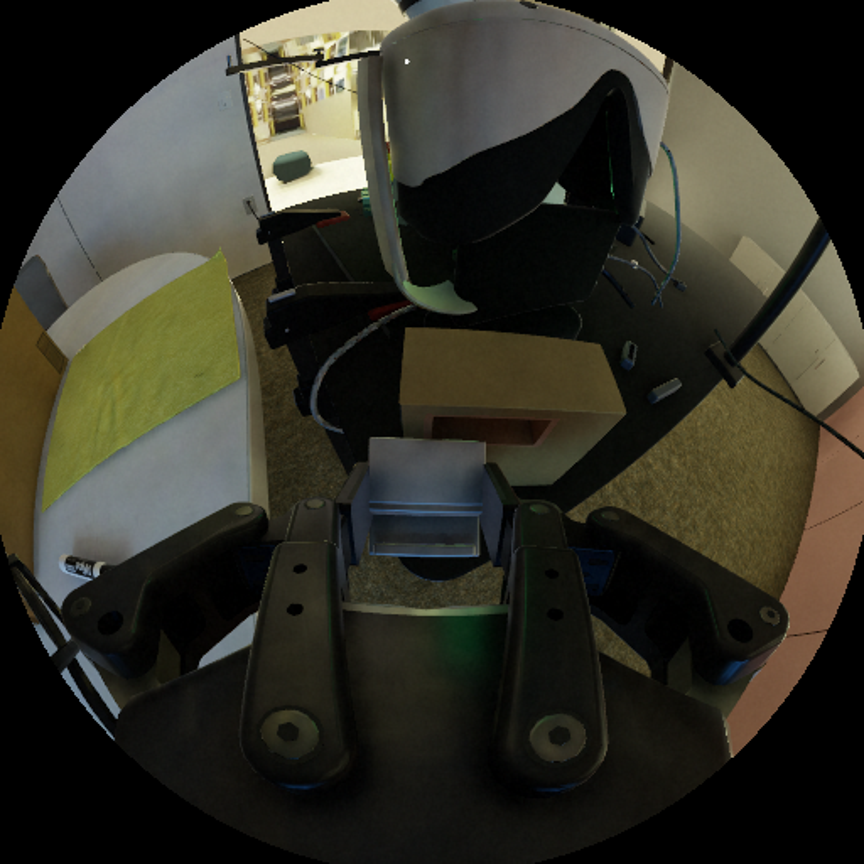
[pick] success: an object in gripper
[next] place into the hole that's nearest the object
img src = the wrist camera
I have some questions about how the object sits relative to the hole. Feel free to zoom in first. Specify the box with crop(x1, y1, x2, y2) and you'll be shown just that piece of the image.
crop(260, 370, 600, 710)
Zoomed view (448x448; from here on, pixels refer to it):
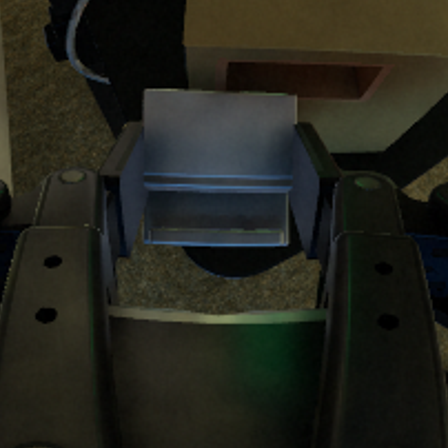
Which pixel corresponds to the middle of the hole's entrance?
(301, 82)
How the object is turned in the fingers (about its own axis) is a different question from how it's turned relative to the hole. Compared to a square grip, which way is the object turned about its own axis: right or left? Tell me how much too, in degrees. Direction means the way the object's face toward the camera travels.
right, 2 deg
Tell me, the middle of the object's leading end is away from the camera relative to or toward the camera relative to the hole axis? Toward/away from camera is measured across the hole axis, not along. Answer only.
away
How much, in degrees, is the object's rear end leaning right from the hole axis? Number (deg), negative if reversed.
-1
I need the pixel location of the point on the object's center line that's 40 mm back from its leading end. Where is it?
(217, 238)
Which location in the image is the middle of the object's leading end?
(219, 101)
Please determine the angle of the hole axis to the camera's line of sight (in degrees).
62 deg
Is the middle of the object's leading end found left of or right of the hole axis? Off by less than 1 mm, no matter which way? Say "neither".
left
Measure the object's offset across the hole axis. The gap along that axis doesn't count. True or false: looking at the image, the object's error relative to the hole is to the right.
False
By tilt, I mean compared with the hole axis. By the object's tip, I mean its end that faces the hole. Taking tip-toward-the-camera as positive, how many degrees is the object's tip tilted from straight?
7 degrees
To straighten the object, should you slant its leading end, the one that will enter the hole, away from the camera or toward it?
away
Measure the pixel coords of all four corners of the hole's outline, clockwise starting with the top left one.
(227, 61), (383, 66), (360, 99), (224, 96)
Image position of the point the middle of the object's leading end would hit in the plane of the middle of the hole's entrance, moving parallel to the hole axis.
(219, 92)
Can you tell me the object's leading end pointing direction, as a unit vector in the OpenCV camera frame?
[0.01, -0.93, 0.38]
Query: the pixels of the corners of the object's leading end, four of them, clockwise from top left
(143, 86), (297, 92), (284, 113), (151, 108)
